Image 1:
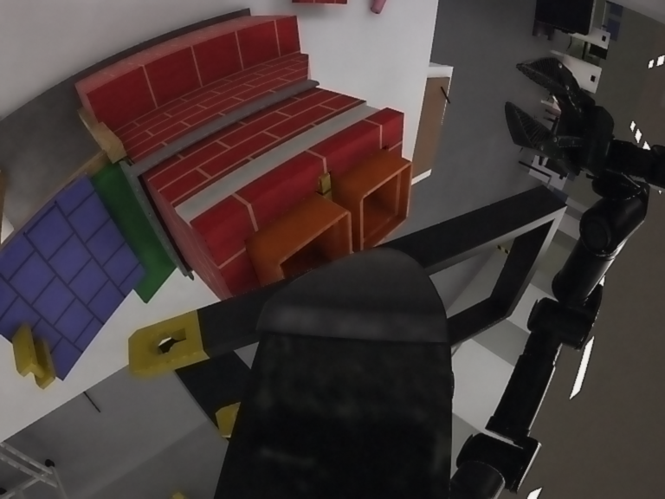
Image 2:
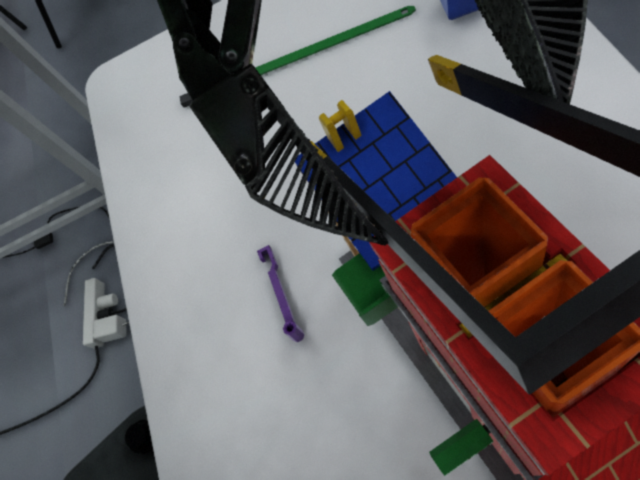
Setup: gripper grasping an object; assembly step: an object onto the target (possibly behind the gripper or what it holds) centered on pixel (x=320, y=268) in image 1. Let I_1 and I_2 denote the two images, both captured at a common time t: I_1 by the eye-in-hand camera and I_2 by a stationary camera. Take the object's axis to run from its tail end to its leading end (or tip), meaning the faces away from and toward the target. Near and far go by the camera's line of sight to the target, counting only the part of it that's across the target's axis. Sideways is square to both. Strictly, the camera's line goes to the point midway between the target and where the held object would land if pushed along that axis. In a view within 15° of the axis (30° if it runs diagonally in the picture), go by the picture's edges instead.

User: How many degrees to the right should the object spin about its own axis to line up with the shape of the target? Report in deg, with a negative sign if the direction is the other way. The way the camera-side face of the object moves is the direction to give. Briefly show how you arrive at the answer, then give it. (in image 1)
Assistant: Across its leading end, its midline runs from (180, 383) to (517, 249)
Matched to the target, that would run from (180, 383) to (517, 250)
So it's rolled about 0°
Answer: 0
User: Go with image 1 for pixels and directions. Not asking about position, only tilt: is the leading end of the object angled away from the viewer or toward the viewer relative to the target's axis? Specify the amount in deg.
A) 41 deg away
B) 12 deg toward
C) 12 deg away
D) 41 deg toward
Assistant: C
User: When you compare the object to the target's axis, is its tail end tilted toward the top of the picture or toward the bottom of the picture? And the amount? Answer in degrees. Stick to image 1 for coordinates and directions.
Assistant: down, 21 deg
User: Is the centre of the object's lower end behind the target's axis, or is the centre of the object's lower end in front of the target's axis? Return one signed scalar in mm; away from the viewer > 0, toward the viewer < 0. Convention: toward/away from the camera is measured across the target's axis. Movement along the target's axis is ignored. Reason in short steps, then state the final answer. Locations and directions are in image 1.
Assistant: Image 1: leading end at (371, 315), target at (320, 268)
Image 2: leading end at (471, 185), target at (476, 234)
Let g be the gap along the axis, d the offset away from image 1's camera, and s the offset downward in image 1
s ≈ 3.4 mm
In image 1 it looks 26.3 mm out along the axis: 0.86 g + 0.5 d - 0.01 s = 26.3
In image 2 it looks 18.2 mm out along the axis: 0.41 g - 0.81 d + 0.41 s = 18.2
Solving: g = 33.0 mm, d = -4.1 mm
Answer: -4.1
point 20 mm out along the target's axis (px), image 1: (354, 293)
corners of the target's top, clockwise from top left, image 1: (273, 265), (351, 206), (353, 270), (292, 324)
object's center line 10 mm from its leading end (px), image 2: (463, 164)
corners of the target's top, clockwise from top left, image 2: (405, 227), (484, 171), (554, 241), (467, 302)
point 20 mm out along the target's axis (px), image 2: (475, 213)
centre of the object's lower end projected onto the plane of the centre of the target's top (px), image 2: (473, 222)
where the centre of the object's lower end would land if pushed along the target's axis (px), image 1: (311, 271)
